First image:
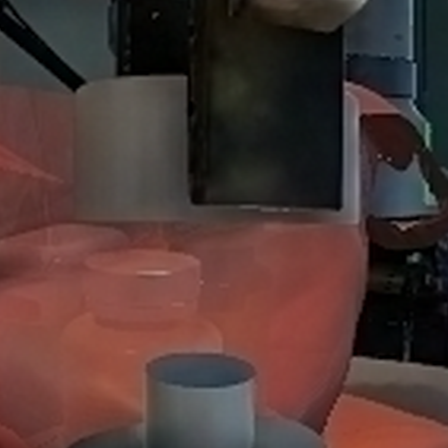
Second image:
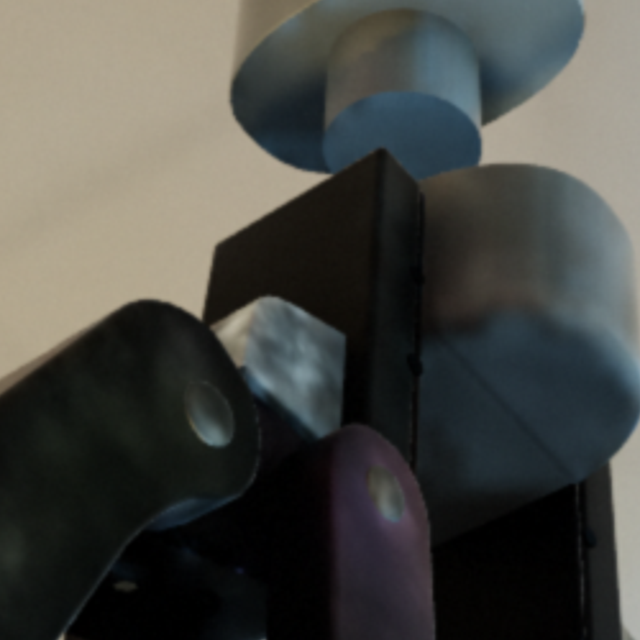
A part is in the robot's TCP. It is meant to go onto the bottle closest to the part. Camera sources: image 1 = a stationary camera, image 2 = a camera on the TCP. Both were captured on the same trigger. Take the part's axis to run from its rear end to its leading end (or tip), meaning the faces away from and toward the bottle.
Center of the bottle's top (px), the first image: (200,368)
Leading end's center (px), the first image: (220,220)
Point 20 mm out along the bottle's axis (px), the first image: (203,247)
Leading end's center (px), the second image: (422,302)
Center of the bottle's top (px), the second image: (402,150)
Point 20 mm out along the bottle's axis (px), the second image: (402,284)
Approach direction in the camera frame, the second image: [-0.01, -0.74, 0.67]
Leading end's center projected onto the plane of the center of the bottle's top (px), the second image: (421,137)
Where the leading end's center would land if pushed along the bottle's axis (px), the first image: (215,366)
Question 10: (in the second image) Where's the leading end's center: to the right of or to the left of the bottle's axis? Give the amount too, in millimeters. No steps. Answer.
Right, 2.1 mm
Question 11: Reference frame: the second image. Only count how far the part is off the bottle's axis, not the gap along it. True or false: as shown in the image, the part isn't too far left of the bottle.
True
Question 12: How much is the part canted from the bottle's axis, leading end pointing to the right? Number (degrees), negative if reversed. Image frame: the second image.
3
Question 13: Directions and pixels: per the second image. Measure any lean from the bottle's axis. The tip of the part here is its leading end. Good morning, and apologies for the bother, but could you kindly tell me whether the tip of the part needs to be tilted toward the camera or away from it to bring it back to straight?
Toward
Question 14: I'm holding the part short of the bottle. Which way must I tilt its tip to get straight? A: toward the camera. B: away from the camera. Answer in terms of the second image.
A
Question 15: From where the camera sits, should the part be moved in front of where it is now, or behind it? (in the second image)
behind
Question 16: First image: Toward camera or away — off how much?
1.5 mm away from the camera.
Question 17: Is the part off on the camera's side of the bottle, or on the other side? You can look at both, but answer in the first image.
the other side
